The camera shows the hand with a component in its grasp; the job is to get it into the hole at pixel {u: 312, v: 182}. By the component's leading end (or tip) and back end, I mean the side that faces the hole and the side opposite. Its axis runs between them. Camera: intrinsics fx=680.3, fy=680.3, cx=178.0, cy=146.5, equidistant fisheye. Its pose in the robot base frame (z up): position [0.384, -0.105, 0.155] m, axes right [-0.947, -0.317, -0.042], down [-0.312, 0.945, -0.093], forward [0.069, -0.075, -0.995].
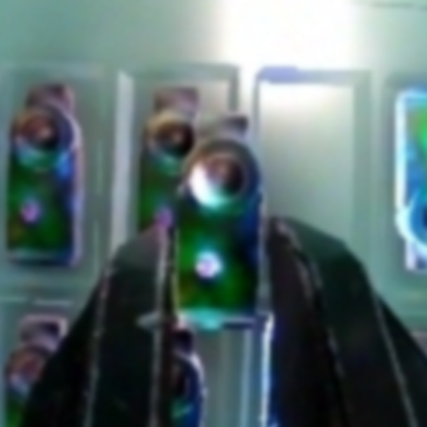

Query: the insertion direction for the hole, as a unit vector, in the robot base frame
[0.00, 0.00, -1.00]
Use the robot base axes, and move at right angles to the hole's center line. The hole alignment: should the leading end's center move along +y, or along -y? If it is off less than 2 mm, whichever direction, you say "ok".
-y
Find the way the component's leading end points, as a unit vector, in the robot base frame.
[0.07, -0.08, -0.99]
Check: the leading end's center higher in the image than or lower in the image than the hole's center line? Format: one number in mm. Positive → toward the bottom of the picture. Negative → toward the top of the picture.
5.7
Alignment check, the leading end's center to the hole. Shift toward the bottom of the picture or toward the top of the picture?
Up
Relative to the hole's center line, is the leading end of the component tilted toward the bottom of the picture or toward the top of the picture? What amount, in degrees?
5.8° up
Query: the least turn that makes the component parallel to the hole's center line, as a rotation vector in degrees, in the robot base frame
[5, 4, 0]
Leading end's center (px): [217, 216]
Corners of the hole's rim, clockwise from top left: [253, 64], [372, 70], [367, 299], [246, 297]
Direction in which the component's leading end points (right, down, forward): [0.00, -0.01, 1.00]
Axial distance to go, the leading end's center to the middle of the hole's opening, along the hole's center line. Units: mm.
Unclear when looking along the axis: about 5 to 18 mm. A side view would help.
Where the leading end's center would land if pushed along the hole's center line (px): [216, 215]
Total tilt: 6.4°
